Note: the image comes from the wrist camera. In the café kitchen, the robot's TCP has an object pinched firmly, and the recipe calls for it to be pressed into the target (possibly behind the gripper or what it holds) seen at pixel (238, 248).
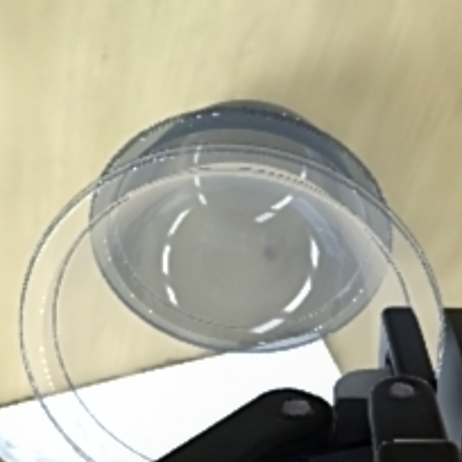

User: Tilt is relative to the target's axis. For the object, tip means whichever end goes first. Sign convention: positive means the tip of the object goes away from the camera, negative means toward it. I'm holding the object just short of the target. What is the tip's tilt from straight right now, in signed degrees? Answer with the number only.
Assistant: 14.6
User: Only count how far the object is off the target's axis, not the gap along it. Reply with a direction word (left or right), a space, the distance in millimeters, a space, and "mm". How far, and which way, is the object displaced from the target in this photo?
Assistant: right 1.9 mm
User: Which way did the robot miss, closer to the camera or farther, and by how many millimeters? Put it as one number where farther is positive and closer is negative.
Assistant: -11.7 mm
